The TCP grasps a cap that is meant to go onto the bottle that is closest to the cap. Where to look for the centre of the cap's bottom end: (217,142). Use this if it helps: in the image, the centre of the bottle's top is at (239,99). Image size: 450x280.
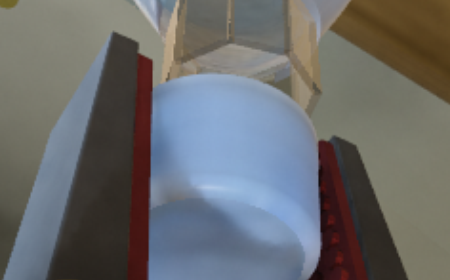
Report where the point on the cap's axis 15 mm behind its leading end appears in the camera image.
(213,216)
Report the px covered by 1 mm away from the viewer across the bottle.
4.5
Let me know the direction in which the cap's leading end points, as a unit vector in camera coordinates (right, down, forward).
[0.08, -0.63, 0.77]
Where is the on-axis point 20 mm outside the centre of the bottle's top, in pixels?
(237,193)
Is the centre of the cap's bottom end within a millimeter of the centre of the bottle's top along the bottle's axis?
No
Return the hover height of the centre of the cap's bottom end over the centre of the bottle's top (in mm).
6.0
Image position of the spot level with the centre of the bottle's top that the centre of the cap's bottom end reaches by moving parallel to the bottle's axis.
(218,116)
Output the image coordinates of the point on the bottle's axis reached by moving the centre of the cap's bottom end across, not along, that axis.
(238,125)
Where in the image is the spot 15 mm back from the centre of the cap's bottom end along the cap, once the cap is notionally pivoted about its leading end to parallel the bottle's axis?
(213,215)
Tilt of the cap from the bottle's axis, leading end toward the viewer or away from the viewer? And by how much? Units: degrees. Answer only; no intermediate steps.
1 deg toward
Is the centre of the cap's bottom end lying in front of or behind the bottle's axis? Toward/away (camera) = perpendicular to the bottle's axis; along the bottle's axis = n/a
Behind
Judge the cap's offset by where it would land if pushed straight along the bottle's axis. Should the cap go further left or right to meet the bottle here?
right
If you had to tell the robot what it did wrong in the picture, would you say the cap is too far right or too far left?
I'd say it's too far left.
